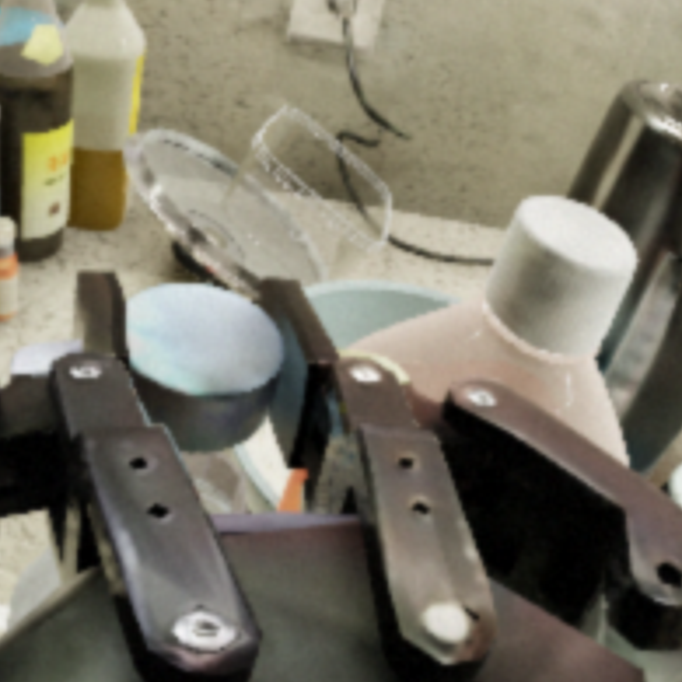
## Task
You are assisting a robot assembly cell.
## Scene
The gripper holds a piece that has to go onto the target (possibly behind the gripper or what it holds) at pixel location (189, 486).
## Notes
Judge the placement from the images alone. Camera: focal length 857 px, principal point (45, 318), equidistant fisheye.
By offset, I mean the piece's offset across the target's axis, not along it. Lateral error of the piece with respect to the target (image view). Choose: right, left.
Left
